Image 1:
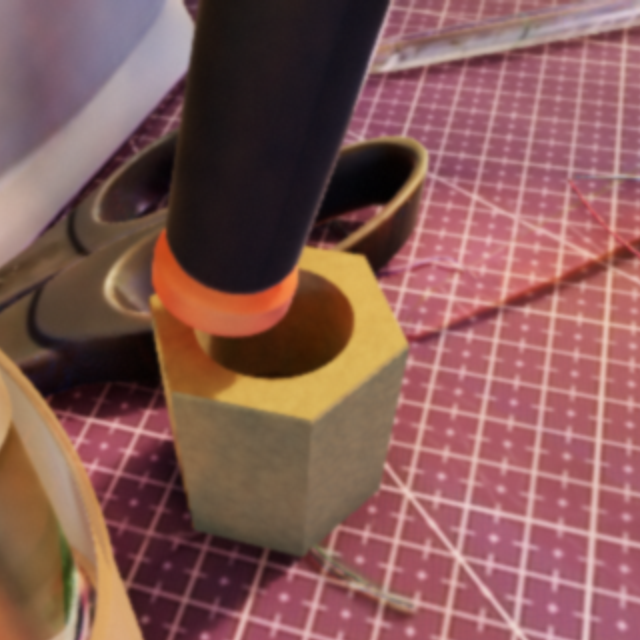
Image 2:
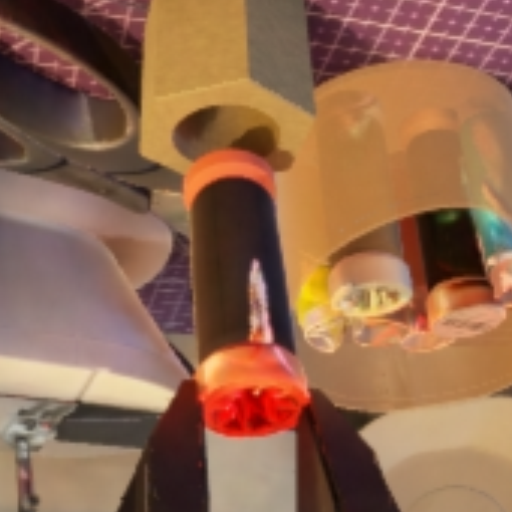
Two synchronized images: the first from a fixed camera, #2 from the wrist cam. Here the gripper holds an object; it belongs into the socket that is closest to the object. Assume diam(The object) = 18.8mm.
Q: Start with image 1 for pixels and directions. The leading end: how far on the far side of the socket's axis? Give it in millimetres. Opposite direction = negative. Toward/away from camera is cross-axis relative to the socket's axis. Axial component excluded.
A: 0.2
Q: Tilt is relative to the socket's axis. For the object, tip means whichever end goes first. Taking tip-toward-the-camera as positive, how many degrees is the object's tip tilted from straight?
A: -3 degrees
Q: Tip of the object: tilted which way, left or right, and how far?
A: 14° to the left
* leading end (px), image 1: (222, 283)
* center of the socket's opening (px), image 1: (273, 319)
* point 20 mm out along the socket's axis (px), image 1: (273, 193)
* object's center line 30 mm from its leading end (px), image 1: (278, 63)
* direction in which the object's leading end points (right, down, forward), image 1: [-0.18, 0.51, 0.84]
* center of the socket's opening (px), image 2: (226, 137)
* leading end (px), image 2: (229, 183)
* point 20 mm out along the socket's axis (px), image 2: (229, 222)
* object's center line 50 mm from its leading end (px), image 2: (250, 387)
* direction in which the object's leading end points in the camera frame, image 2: [-0.11, -0.69, 0.72]
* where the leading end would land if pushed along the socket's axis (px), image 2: (228, 156)
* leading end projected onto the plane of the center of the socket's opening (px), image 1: (224, 320)
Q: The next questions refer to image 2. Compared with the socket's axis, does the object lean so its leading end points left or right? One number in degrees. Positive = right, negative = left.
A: -2
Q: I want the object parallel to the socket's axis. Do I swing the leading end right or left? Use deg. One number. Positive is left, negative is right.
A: -2
